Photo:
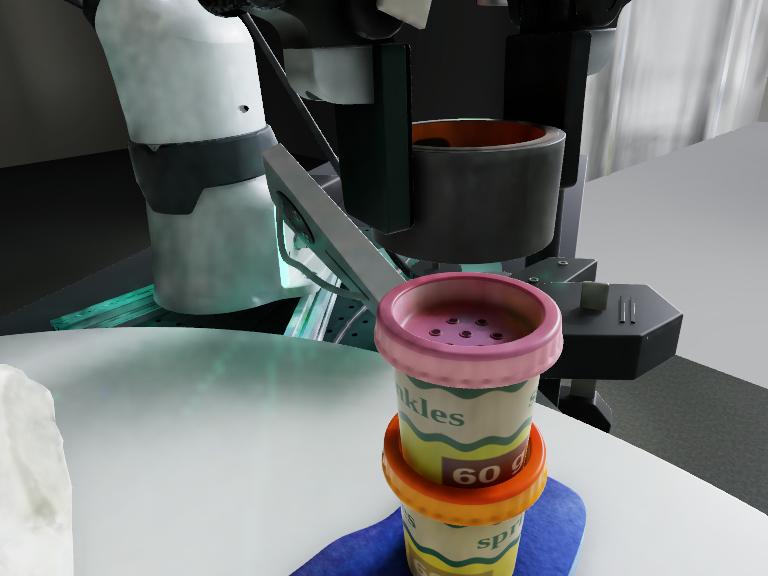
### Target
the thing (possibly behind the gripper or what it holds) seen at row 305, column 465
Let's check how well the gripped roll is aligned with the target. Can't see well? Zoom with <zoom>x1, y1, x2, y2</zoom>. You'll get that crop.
<zoom>340, 70, 740, 470</zoom>
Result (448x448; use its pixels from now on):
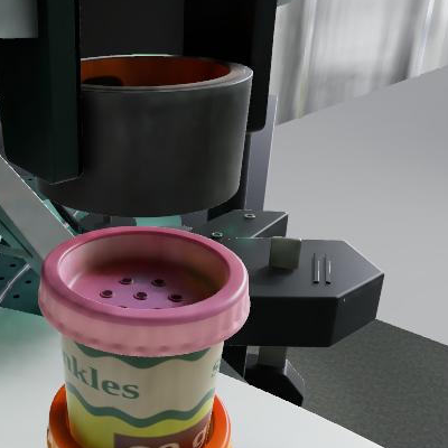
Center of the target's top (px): [140, 263]
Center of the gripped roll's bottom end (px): [134, 180]
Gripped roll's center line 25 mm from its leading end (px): [138, 71]
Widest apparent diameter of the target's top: 206 px
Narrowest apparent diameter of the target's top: 94 px
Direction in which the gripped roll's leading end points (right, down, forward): [0.04, 0.90, 0.44]
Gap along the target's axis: 20.1 mm
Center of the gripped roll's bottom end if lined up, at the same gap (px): [141, 185]
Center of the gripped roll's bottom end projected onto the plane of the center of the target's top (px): [134, 257]
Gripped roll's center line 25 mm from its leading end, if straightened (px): [135, 71]
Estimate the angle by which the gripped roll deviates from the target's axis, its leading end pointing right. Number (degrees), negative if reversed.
-1.3
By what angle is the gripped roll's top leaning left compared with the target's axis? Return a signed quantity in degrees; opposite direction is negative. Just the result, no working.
-1.3
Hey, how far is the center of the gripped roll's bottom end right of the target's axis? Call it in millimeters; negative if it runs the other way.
-1.5
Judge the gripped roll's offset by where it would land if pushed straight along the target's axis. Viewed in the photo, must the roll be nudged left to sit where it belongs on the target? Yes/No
No
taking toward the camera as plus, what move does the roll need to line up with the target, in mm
+3.3 mm
